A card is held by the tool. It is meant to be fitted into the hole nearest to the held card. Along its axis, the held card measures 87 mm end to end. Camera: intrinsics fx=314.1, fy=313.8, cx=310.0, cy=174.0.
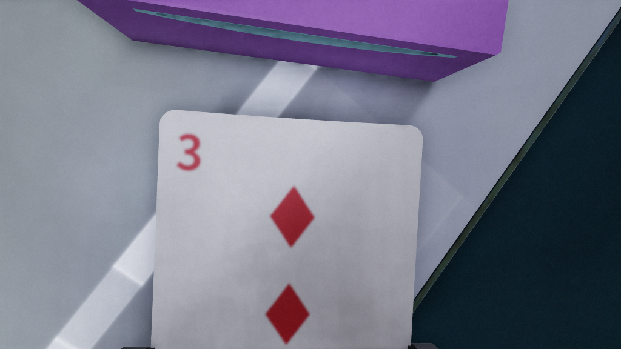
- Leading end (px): (297, 118)
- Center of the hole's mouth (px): (303, 37)
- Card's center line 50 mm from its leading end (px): (286, 343)
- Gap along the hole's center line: 17.1 mm
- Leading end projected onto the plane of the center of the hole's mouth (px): (305, 38)
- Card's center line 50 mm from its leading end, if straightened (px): (274, 335)

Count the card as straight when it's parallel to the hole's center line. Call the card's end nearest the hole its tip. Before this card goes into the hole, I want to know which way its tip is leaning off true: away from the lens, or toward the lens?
Away from the lens

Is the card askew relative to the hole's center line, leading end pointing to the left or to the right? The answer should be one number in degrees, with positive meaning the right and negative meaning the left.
-3

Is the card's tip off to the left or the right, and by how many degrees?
The left, 3°
